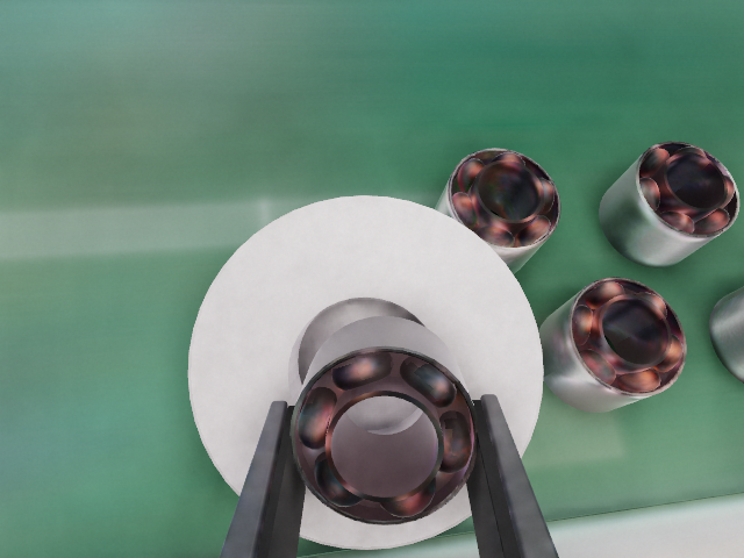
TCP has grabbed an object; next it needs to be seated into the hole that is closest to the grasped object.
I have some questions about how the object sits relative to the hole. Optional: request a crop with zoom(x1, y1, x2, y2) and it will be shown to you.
zoom(230, 218, 570, 558)
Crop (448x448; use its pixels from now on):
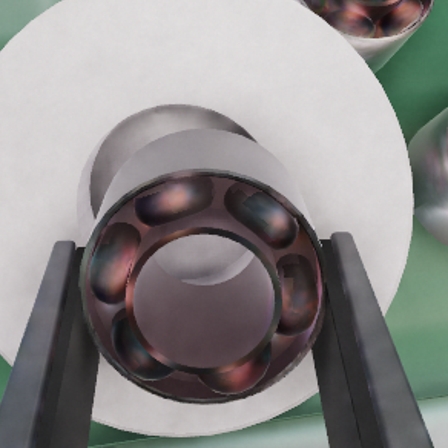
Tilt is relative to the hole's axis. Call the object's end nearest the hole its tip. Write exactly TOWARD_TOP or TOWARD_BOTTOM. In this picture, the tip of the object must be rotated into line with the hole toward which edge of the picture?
TOWARD_BOTTOM
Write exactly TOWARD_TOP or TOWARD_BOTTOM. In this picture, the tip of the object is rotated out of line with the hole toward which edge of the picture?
TOWARD_TOP
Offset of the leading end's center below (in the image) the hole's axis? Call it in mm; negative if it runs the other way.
4
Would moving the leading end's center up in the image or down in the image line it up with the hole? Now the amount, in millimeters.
up, 4 mm
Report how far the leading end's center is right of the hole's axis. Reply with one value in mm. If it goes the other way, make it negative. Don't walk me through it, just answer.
6
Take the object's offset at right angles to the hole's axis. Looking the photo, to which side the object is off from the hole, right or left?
Right
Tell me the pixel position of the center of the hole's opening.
(177, 205)
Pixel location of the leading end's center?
(203, 229)
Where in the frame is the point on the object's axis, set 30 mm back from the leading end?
(203, 285)
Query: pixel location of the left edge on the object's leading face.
(99, 228)
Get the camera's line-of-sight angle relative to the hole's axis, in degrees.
10°
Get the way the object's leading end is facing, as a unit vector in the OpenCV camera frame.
[0.02, -0.16, 0.99]
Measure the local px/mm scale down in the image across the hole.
4.4
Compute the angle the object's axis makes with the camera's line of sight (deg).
20°
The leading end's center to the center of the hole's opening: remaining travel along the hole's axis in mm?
Can't tell exactly from nearly end-on: roughly 0 to 12 mm. A side view would help.
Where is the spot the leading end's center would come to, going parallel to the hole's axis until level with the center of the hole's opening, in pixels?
(203, 223)
